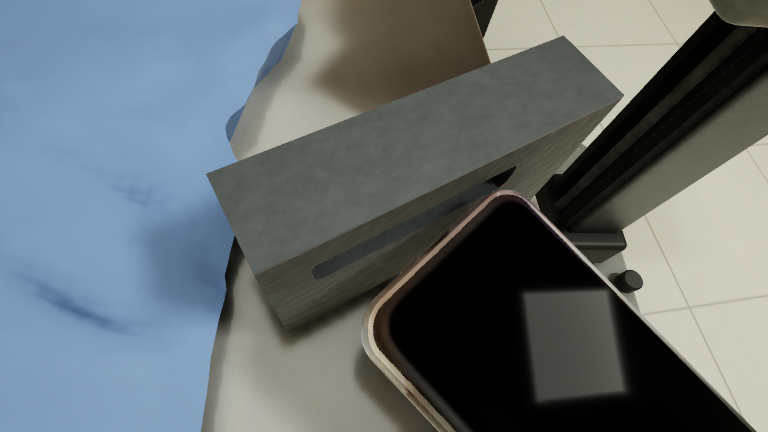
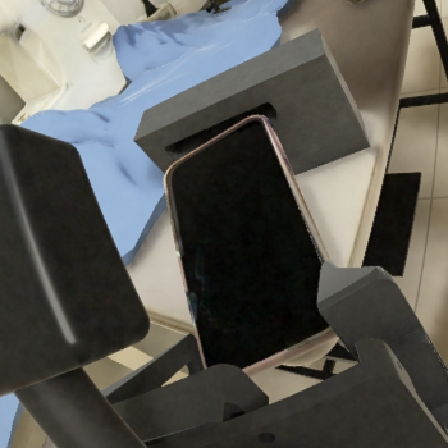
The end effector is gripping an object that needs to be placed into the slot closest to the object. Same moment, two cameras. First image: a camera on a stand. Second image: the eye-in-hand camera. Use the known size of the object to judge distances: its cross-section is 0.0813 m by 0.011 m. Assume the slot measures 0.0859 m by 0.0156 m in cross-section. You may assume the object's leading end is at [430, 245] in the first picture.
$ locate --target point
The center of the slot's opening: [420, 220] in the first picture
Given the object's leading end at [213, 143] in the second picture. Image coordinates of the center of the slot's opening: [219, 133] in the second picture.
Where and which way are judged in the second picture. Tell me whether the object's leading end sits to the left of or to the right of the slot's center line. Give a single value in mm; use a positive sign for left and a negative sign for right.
3
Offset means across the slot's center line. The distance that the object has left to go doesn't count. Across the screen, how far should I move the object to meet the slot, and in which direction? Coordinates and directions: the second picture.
3 mm to the right
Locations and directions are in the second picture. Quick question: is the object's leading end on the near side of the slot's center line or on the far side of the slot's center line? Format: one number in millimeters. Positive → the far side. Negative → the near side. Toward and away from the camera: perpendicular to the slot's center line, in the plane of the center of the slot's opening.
1
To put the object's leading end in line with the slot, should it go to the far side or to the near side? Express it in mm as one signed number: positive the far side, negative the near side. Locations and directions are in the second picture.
-1
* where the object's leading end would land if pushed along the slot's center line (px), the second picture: [214, 133]
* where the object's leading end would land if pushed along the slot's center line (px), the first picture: [415, 222]
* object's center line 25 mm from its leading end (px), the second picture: [220, 169]
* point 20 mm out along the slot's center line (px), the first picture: [452, 267]
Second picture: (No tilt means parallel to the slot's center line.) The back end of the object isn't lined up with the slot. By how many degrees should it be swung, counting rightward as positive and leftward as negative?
-15°
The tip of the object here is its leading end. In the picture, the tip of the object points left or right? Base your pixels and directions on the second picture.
left
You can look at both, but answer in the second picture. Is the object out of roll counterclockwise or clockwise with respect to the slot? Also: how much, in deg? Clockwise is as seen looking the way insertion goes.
0°
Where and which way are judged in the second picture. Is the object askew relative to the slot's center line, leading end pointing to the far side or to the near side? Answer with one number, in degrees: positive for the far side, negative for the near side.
3
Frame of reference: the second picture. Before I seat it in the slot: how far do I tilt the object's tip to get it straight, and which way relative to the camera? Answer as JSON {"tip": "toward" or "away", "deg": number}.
{"tip": "toward", "deg": 3}
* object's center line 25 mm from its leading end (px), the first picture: [481, 299]
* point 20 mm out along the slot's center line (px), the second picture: [216, 153]
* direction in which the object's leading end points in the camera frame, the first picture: [-0.68, -0.72, 0.14]
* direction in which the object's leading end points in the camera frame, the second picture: [-0.26, -0.60, 0.76]
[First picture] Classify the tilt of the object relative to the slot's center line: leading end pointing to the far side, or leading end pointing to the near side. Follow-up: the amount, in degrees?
near side, 12°
